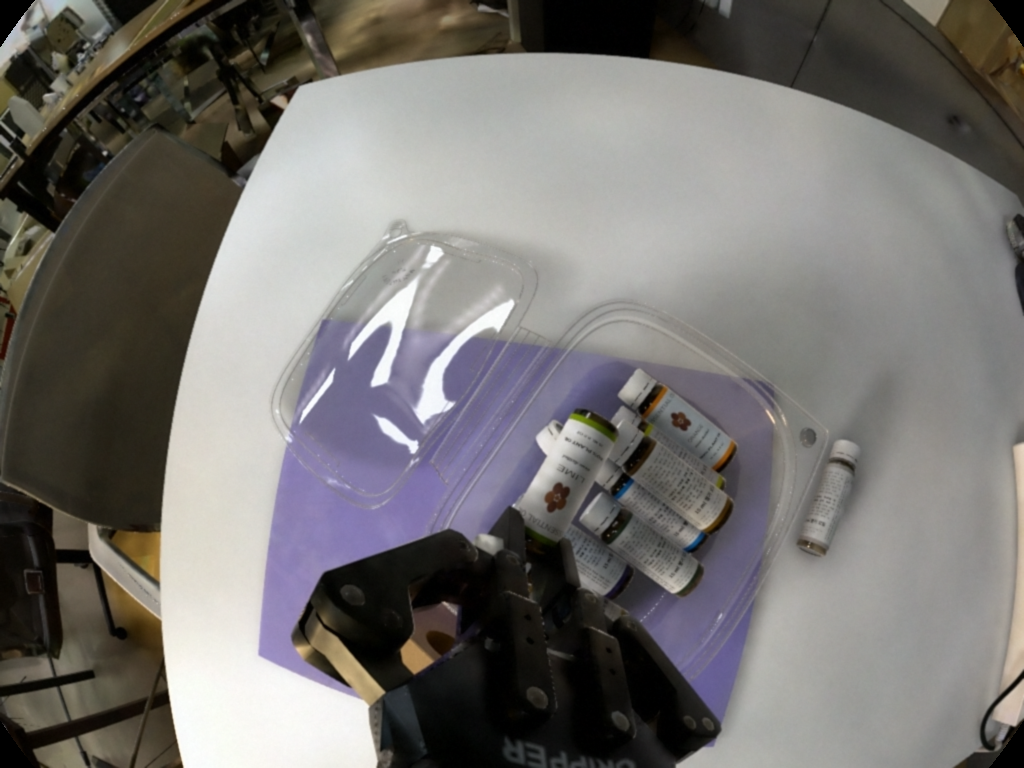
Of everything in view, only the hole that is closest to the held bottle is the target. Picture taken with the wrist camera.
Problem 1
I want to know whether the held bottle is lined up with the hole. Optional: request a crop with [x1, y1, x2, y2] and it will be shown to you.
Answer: [320, 328, 760, 768]
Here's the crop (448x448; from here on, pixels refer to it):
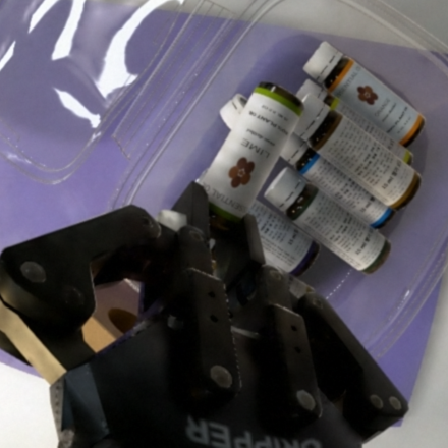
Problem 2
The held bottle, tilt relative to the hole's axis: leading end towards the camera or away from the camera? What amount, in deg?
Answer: away, 1 deg
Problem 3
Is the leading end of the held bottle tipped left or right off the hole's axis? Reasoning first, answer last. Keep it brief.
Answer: Leading end at (203, 231)
50 mm back along its center line: (261, 132)
If it were straight, that would be at (263, 134)
The difference has a component of 3.1 px left
At about 2.27 px/mm, that's 3.1 / 2.27 = 1.4 mm
Its tail end leans asin(1.4 / 50) = 2° that way, so its leading end points right
Answer: right
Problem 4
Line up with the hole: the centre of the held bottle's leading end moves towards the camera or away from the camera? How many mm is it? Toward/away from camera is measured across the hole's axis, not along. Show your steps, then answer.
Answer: Leading end at (203, 231), hole at (133, 326)
Gap along the axis ≈ 56.5 mm
Pushed straight in, it lands at (135, 330)
Its miss has a component of 2.2 px towards the camera
Scale that way ≈ 0.84 px/mm
Offset = 2.2 / 0.84 = 2.6 mm
Answer: away, 2.6 mm
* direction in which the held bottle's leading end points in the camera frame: [-0.51, 0.84, -0.18]
